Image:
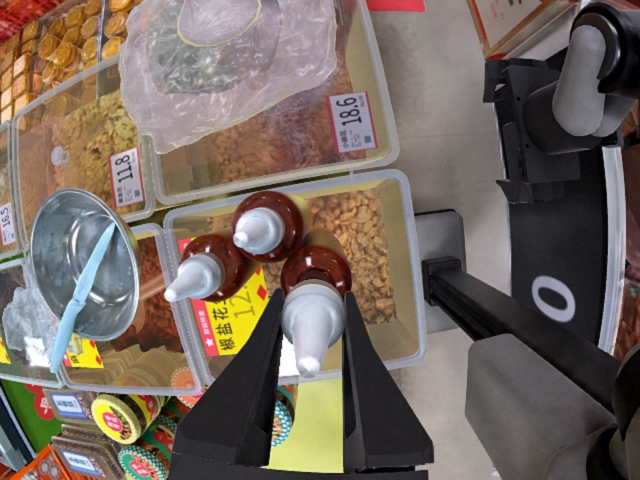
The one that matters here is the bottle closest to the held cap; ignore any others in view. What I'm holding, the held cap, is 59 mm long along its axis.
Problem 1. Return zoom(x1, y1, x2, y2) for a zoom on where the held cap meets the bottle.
zoom(220, 230, 410, 420)
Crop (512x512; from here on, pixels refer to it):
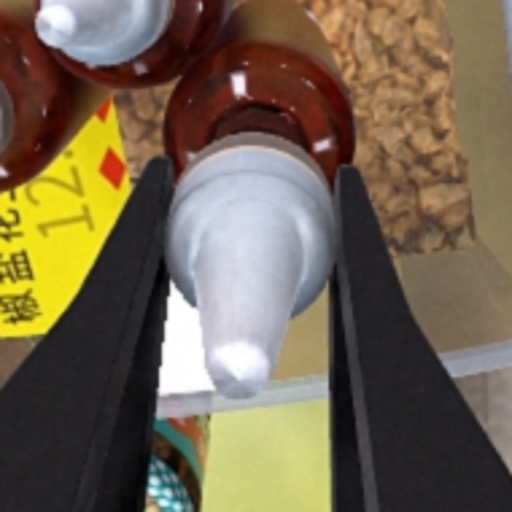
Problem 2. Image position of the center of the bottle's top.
(254, 174)
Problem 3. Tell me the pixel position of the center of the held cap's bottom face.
(253, 208)
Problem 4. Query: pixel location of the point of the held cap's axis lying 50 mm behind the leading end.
(243, 344)
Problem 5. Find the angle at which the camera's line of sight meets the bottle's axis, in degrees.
17°
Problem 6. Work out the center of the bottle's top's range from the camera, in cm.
19.1 cm
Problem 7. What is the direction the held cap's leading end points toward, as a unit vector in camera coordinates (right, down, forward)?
[0.01, -0.13, 0.99]
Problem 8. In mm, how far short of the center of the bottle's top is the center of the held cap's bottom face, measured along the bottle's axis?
38.2 mm
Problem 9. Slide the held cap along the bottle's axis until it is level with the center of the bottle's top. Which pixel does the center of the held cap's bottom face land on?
(260, 151)
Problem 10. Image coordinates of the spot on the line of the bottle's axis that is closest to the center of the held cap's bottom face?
(245, 235)
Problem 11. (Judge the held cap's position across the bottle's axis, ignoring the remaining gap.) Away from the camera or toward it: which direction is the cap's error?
Toward the camera.
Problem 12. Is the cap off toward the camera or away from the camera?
toward the camera
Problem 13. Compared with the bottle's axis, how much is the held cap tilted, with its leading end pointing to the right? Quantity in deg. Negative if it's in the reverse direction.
-1
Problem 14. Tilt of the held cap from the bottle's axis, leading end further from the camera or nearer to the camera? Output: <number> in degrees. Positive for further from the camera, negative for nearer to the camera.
-1
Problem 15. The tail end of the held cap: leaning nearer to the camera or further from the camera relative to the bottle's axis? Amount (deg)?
Further, 1°
